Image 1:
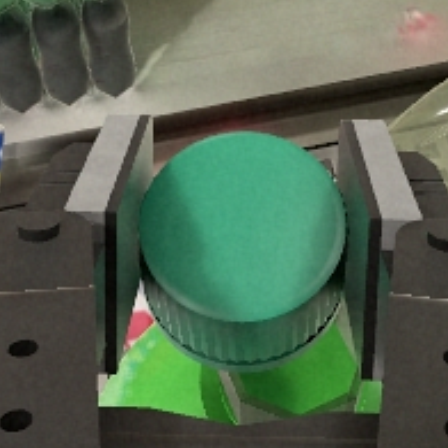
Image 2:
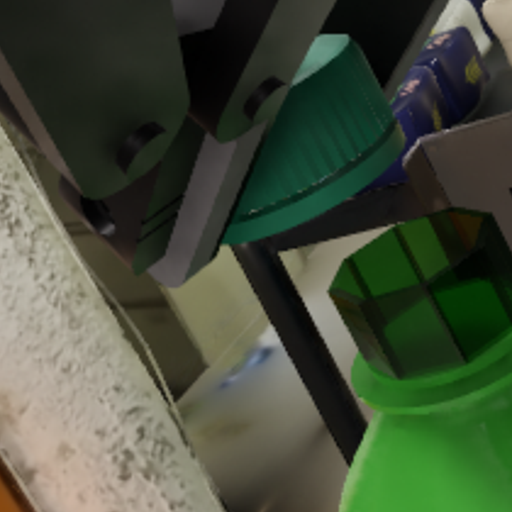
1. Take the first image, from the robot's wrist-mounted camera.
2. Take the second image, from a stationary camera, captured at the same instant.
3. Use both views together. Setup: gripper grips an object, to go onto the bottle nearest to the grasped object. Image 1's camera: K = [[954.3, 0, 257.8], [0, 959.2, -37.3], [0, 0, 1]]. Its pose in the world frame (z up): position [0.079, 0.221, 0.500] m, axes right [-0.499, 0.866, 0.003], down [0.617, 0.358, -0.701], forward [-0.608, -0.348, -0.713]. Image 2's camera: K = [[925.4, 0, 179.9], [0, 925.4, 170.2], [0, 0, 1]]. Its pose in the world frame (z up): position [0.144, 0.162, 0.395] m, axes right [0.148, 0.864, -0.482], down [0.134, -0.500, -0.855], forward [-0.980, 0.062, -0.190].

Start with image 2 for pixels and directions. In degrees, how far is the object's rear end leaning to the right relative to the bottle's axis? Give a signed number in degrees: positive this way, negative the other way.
1

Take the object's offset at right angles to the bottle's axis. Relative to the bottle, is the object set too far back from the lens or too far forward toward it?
Too far forward toward the lens, 3 mm.
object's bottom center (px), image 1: [244, 269]
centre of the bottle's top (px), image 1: [296, 340]
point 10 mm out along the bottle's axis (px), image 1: [297, 314]
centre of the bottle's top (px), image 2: [408, 252]
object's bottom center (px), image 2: [301, 184]
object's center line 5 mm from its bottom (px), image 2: [285, 153]
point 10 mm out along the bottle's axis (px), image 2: [377, 194]
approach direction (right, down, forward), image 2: [0.48, 0.86, 0.19]
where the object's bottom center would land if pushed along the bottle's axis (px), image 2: [356, 286]
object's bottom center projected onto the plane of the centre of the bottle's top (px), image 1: [245, 318]

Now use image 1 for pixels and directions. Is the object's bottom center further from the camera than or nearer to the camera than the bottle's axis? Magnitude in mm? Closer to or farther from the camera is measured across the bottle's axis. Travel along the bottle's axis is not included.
further, 4 mm

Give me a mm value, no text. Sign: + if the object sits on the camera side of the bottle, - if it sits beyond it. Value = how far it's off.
-4
